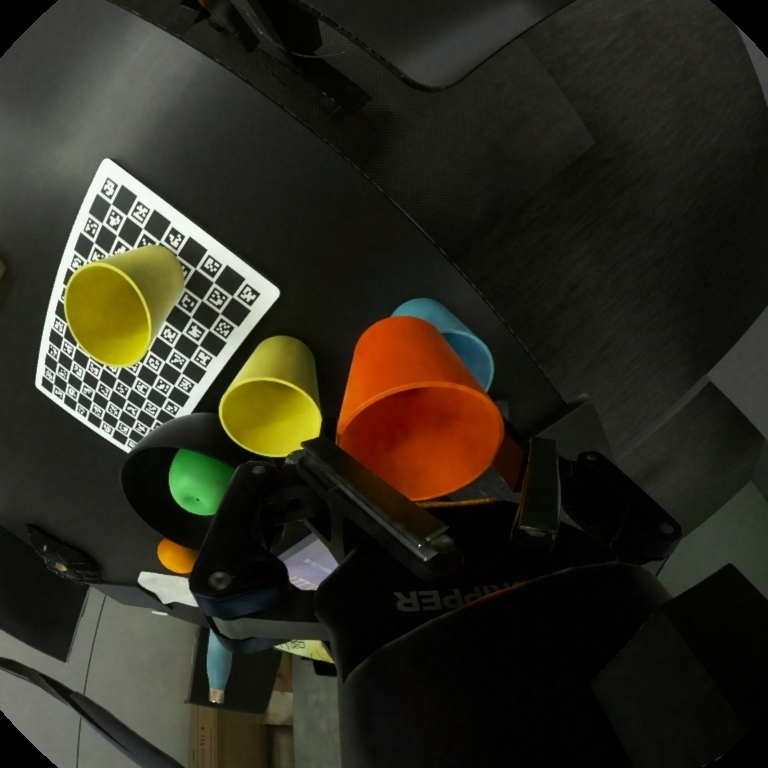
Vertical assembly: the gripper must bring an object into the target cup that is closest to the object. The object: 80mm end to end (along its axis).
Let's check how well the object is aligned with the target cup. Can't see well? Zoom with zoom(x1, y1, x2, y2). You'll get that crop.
zoom(220, 200, 570, 550)
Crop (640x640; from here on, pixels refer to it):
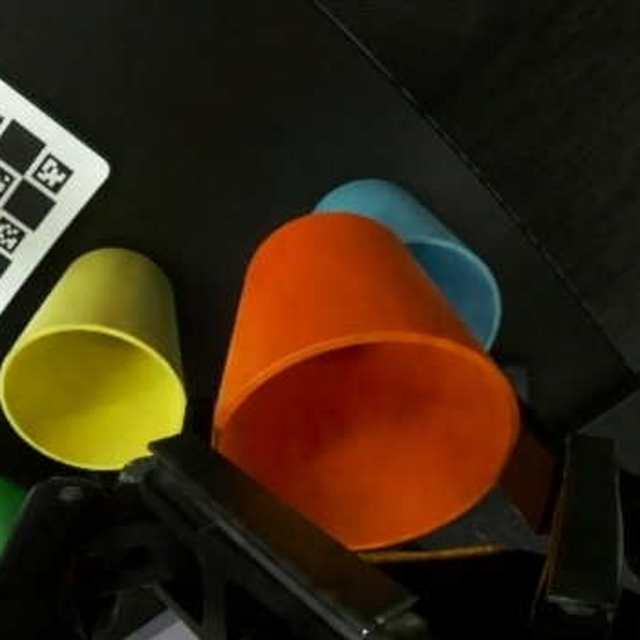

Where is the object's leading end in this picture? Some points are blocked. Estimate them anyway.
[329, 285]

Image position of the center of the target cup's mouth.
[404, 329]

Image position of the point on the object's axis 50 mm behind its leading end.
[350, 380]

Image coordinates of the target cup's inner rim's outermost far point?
[424, 396]

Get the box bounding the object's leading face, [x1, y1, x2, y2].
[245, 209, 411, 351]

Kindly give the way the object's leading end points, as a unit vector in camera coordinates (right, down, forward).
[-0.08, -0.60, 0.80]

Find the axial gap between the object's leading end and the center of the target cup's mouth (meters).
0.0052 m

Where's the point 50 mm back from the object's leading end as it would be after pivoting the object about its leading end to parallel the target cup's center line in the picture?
[354, 378]

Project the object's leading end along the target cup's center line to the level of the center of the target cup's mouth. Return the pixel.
[327, 277]

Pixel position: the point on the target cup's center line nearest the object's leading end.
[407, 337]

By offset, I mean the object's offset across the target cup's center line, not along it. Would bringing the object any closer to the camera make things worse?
Yes

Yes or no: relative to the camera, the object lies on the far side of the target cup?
No

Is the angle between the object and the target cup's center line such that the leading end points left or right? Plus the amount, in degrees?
Right, 1 deg

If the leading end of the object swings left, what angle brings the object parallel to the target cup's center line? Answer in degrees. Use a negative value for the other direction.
1

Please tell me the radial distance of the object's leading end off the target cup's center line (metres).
0.0382 m
